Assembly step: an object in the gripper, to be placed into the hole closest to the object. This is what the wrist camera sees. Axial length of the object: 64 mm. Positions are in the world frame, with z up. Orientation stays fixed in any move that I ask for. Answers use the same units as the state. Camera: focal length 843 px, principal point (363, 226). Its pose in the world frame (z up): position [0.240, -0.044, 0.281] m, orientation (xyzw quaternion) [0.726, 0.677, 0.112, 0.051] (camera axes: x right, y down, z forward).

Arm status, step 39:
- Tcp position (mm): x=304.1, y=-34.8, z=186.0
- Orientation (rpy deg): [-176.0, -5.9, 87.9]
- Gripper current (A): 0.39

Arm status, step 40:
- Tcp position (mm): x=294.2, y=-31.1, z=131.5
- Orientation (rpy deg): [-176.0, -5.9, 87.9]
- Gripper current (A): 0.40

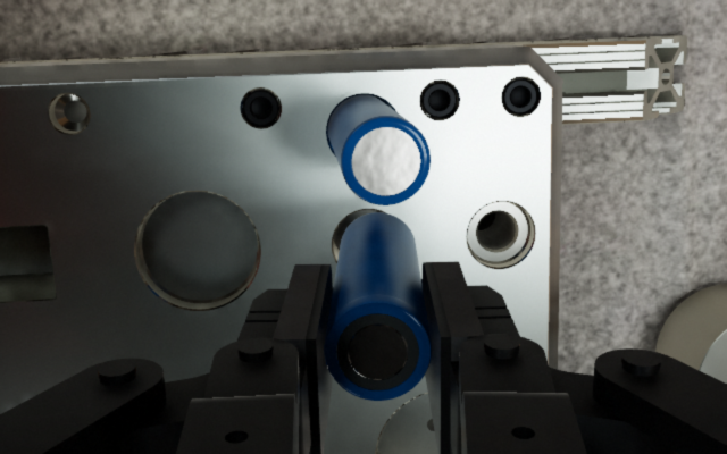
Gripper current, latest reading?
0.40 A

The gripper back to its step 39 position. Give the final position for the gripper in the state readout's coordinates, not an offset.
x=304.1, y=-34.8, z=186.0

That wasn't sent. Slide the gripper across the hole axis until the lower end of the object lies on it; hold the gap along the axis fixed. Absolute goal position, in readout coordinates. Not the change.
x=298.1, y=-31.8, z=131.5
